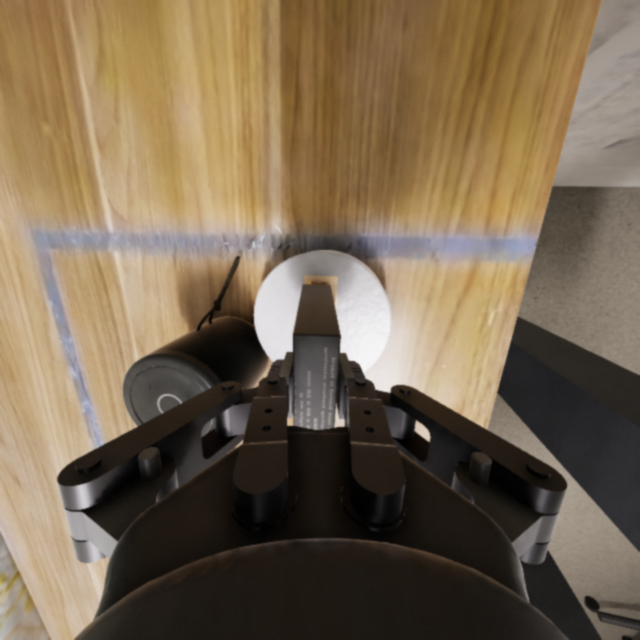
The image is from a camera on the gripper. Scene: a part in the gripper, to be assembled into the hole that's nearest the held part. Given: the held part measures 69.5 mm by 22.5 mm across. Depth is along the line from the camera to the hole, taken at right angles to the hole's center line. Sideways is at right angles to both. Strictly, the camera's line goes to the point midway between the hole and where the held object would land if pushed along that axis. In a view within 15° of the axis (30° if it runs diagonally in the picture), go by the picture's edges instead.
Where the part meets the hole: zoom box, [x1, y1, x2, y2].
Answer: [230, 260, 410, 440]
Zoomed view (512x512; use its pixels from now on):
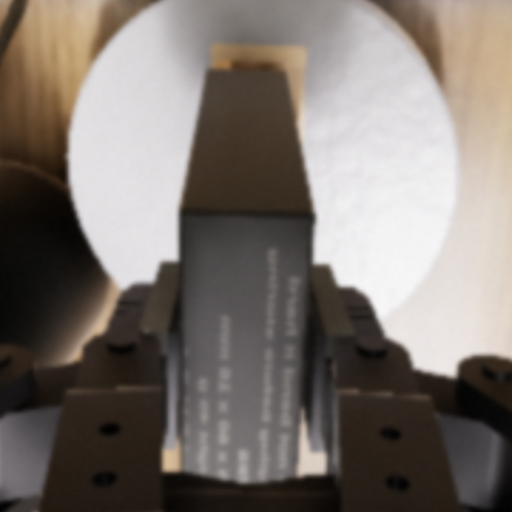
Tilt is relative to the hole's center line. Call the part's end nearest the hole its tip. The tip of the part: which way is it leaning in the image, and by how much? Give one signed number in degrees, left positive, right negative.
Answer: 11°
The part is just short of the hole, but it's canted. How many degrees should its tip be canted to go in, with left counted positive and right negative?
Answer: -11°
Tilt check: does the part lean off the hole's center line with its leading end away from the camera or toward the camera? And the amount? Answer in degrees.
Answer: 1° toward
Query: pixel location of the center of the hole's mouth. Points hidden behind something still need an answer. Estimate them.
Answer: (256, 179)
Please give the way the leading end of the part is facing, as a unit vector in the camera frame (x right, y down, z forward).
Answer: [-0.01, -0.38, 0.93]
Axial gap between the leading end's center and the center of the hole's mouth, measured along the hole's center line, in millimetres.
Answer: Unclear from this far: probably 0 to 11 mm. A closer look would help.
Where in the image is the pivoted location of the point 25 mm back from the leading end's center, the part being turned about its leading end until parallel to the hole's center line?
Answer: (227, 213)
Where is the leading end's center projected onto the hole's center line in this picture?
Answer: (253, 185)
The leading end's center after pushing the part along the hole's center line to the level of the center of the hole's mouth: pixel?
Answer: (246, 179)
